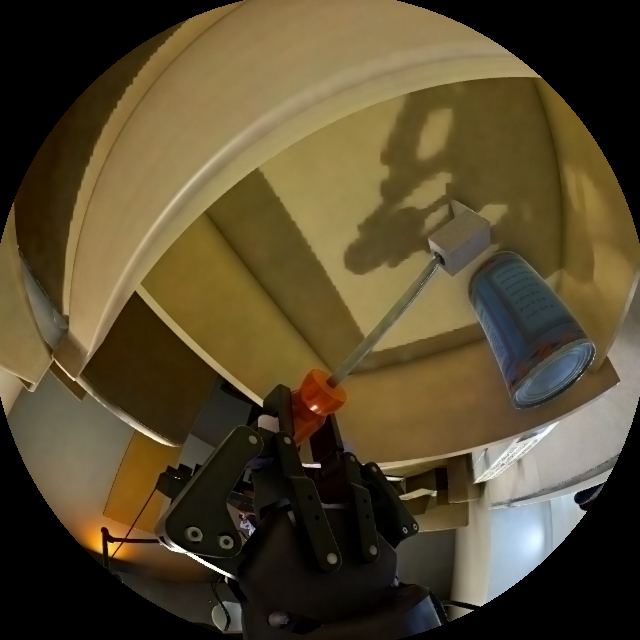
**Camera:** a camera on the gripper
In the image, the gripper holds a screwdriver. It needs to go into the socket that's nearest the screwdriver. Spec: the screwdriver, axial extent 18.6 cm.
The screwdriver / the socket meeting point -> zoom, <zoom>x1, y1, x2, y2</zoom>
<zoom>370, 220, 470, 320</zoom>
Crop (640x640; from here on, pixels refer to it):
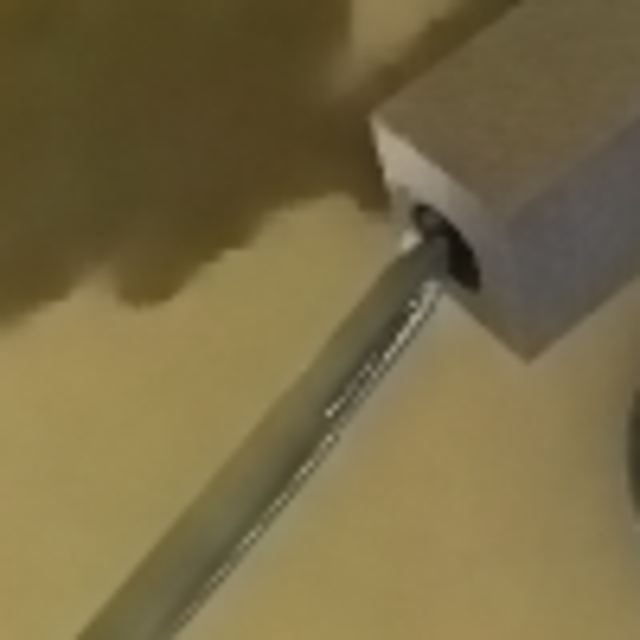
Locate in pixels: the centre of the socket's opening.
(446, 247)
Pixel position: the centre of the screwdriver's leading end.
(445, 241)
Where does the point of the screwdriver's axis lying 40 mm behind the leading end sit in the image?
(181, 571)
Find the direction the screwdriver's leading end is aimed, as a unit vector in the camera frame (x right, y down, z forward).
[0.64, -0.75, -0.17]
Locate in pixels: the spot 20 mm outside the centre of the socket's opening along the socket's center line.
(290, 365)
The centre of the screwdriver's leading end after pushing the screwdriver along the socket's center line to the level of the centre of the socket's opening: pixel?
(455, 233)
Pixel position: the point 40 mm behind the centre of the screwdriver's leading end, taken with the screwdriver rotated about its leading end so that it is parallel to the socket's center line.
(110, 492)
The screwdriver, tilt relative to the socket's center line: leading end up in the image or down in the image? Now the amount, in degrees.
Up, 14°
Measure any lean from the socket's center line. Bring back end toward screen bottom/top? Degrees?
Toward screen top, 14°
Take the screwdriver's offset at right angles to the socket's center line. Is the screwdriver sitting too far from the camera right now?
No
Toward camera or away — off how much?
4 mm toward the camera.
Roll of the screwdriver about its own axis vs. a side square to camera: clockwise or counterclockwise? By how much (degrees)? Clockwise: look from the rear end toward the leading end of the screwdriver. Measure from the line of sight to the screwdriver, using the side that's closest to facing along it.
Unclear from this view: probably between 27° counterclockwise and 74° counterclockwise. A closer look or another angle would help.
